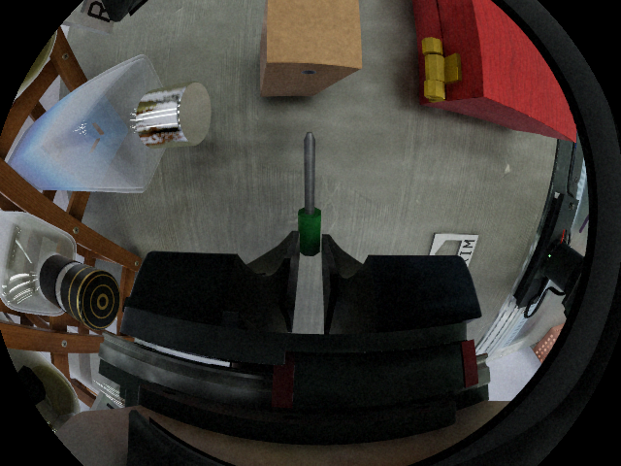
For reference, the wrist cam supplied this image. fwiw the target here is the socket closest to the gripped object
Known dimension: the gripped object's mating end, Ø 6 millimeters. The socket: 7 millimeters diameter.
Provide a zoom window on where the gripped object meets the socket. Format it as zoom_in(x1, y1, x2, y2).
zoom_in(210, 30, 380, 200)
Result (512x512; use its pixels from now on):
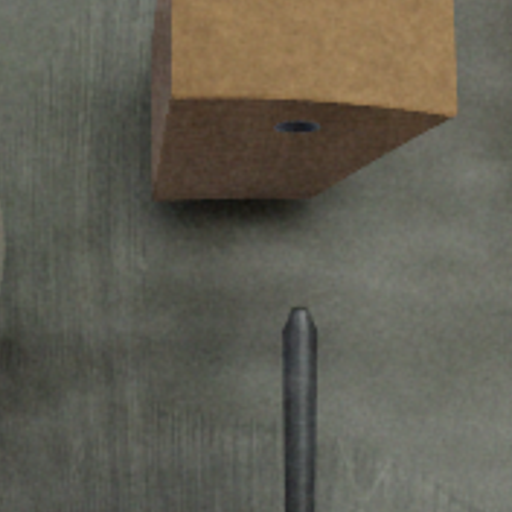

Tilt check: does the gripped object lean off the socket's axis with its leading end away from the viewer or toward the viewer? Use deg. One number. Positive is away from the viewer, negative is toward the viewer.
-12

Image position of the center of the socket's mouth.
(297, 127)

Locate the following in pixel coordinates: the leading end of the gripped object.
(300, 307)

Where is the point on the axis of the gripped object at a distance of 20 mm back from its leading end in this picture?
(299, 416)

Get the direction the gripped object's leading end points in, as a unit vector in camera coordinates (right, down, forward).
[0.00, -0.80, -0.60]

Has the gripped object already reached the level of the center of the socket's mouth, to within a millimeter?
No

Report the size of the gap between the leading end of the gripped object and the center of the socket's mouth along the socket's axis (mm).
32.2 mm
